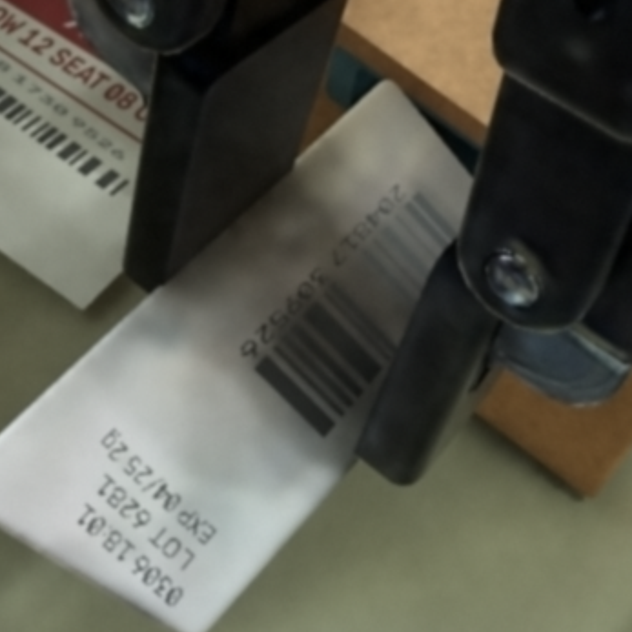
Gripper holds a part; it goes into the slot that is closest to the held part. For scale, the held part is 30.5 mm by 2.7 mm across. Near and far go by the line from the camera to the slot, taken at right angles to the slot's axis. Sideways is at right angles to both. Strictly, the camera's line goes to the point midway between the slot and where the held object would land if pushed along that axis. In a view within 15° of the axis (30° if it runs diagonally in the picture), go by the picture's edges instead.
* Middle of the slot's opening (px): (461,164)
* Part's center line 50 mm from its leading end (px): (197,428)
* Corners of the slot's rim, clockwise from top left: (358,63), (582,226), (563,264), (348,106)
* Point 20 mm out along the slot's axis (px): (366,253)
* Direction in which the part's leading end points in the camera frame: [0.53, -0.61, 0.59]
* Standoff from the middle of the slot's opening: 1 mm
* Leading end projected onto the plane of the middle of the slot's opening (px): (465,167)
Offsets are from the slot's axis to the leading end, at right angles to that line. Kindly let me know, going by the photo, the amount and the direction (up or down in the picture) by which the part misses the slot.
Down, 1 mm
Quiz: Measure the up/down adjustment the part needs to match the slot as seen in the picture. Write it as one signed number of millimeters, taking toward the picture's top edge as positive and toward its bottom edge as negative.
+1 mm
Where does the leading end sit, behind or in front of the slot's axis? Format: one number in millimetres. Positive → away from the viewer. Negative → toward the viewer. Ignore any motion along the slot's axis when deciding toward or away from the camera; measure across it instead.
0
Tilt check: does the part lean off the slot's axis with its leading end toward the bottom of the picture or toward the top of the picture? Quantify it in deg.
Up, 1°
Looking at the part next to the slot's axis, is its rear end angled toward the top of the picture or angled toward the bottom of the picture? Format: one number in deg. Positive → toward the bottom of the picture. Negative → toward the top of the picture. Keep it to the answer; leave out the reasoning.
1
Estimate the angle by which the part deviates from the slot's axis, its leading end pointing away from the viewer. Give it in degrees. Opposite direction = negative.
1
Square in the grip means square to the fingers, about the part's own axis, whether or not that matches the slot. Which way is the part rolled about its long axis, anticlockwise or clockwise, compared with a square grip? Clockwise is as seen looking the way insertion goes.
Clockwise
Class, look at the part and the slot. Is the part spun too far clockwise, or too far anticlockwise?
clockwise
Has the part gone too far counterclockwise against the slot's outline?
No
